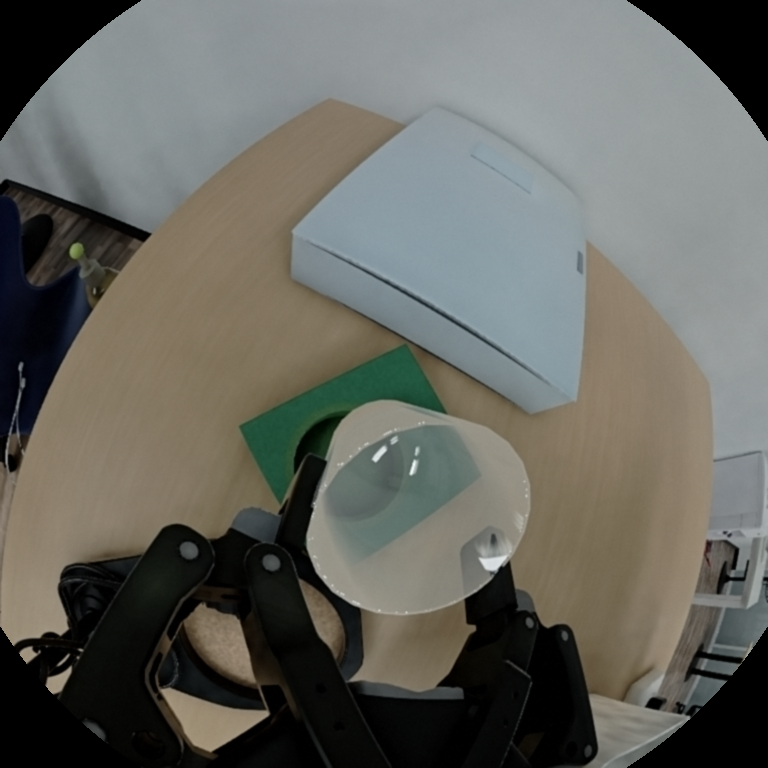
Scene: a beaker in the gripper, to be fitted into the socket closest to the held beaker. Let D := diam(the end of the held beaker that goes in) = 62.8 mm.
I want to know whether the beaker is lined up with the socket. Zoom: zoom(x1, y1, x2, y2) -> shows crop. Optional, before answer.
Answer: zoom(230, 300, 540, 610)
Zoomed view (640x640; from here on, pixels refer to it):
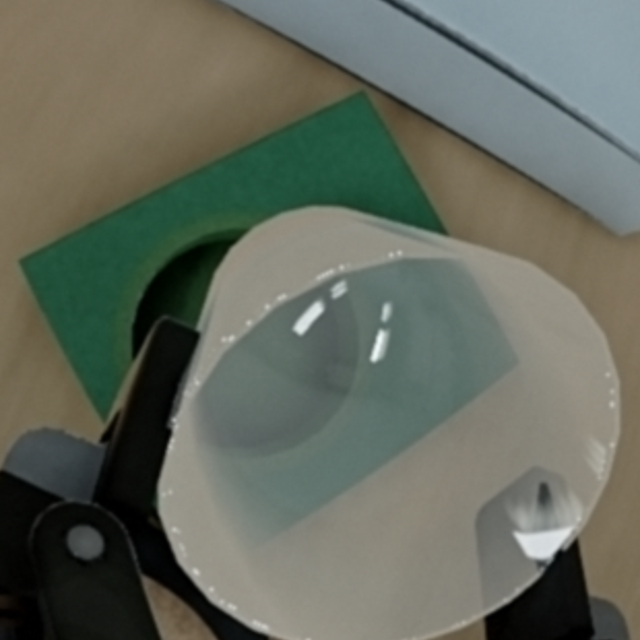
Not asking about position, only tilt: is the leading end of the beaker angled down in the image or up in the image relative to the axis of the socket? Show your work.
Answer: Leading end at (320, 319)
50 mm back along its center line: (364, 400)
If it were straight, that would be at (393, 304)
The difference has a component of 94.9 px down in the image
At about 5.23 px/mm, that's 94.9 / 5.23 = 18.1 mm
Its tail end leans asin(18.1 / 50) = 21° that way, so its leading end points up in the image
=> up
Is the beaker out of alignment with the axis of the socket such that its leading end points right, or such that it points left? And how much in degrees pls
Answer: right, 5 degrees
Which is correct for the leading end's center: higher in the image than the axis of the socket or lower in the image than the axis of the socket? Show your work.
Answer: Leading end at (320, 319), socket at (248, 342)
Gap along the axis ≈ 17.7 mm
Pushed straight in, it lands at (302, 322)
Its miss has a component of 21.8 px up in the image
Scale that way ≈ 3.48 px/mm
Offset = 21.8 / 3.48 = 6.3 mm
=> higher
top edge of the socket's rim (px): (250, 227)
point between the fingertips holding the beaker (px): (359, 409)
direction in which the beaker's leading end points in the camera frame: [-0.17, -0.10, 0.98]
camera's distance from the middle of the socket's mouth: 18.4 cm
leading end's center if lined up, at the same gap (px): (260, 342)
